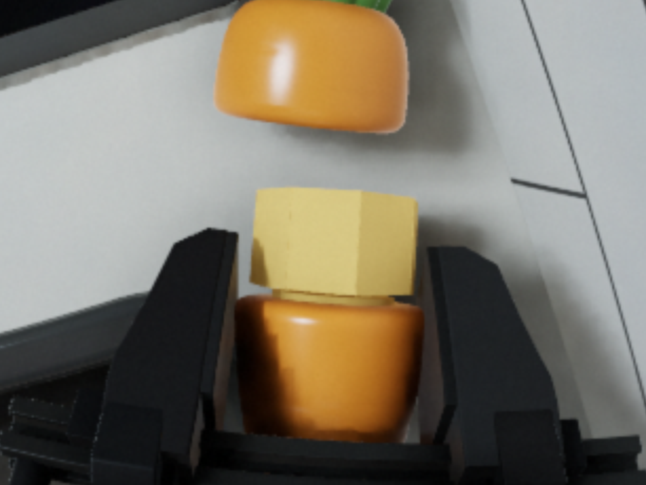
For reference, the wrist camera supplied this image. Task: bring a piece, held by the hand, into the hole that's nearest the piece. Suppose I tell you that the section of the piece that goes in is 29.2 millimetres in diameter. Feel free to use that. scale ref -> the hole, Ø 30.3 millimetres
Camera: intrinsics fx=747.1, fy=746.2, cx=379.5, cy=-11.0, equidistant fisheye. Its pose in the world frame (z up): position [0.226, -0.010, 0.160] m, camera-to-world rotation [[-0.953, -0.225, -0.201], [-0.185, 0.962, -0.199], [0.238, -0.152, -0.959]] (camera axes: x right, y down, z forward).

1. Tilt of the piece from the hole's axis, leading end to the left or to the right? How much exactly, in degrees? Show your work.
Leading end at x=339, y=197
30 mm back along its center line: x=329, y=353
If it were straight, that would be at x=324, y=345
The difference has a component of 4.6 px to the right
At about 5.31 px/mm, that's 4.6 / 5.31 = 0.9 mm
Its rear end leans asin(0.9 / 30) = 2° that way, so its leading end points to the left
Answer: Left, 2 degrees
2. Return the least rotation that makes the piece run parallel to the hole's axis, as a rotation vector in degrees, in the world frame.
[-12, -1, 0]
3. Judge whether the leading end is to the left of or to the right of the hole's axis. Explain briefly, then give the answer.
Leading end at x=339, y=197, hole at x=307, y=123
Gap along the axis ≈ 13.2 mm
Pushed straight in, it lands at x=346, y=128
Its miss has a component of 39.5 px to the right
Scale that way ≈ 5.28 px/mm
Offset = 39.5 / 5.28 = 7.5 mm
Answer: Right
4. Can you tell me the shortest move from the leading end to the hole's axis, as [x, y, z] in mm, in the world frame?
[7.2, 0.6, -2.1]
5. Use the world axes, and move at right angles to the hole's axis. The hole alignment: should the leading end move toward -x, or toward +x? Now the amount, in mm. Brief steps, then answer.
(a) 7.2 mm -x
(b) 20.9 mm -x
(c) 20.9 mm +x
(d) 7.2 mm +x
Move to the right ≈ -7.5 mm, along [-0.98, -0.09, 0.17]
Move away from the viewer ≈ 0.8 mm, along [-0.17, -0.04, -0.99]
x: -7.5 × -0.98 + 0.8 × -0.17 = 7.2 mm
Answer: d
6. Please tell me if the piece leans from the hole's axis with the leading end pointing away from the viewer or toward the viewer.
Away
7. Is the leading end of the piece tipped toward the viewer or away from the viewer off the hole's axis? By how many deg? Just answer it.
Away, 12 degrees
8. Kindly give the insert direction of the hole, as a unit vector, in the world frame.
[0.09, -1.00, 0.02]
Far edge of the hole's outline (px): x=309, y=121
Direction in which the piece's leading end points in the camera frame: [0.05, -0.93, 0.36]
